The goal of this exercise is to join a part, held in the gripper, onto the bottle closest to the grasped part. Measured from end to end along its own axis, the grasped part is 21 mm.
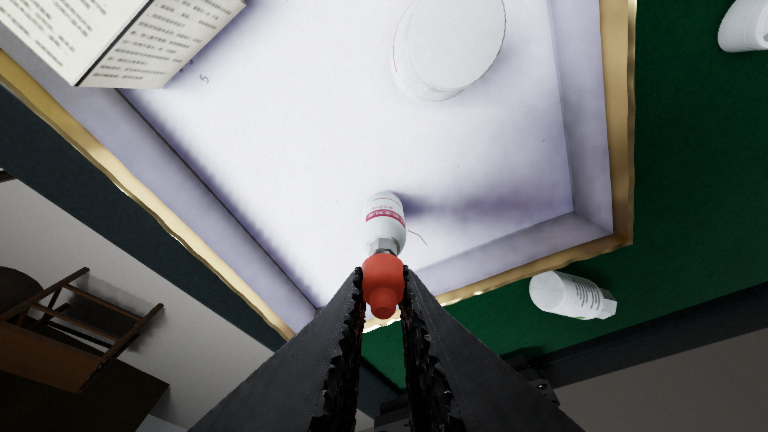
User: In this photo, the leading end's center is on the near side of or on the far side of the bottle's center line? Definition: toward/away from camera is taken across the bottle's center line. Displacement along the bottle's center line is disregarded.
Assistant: near side
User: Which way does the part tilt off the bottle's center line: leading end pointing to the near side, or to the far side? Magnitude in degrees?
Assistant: near side, 1.1 degrees
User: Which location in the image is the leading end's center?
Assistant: (382, 270)
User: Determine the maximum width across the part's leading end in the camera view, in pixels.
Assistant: 45 px
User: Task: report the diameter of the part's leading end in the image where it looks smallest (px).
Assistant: 34 px
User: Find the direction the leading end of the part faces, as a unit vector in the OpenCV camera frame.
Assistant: [-0.01, -0.48, 0.87]
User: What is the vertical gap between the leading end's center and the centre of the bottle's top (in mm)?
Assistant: 13.4 mm
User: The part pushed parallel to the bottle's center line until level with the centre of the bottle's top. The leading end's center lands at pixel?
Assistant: (382, 251)
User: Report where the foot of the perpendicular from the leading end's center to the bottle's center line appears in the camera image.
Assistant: (383, 279)
